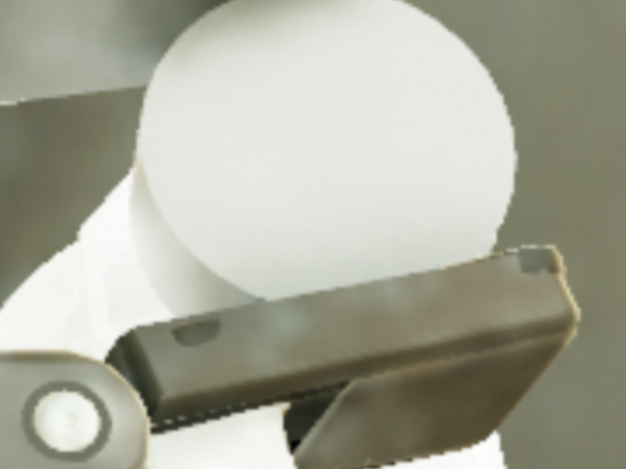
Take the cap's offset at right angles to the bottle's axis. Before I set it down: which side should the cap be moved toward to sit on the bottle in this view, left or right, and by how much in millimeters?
Left, 6.4 millimeters
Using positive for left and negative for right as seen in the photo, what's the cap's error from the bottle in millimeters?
-6.4 mm
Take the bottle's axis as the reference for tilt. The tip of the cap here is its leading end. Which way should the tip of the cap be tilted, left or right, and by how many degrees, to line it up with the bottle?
Right, 4 degrees
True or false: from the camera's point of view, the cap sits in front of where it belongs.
False
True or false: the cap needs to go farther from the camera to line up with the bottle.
False
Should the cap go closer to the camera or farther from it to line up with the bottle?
Closer
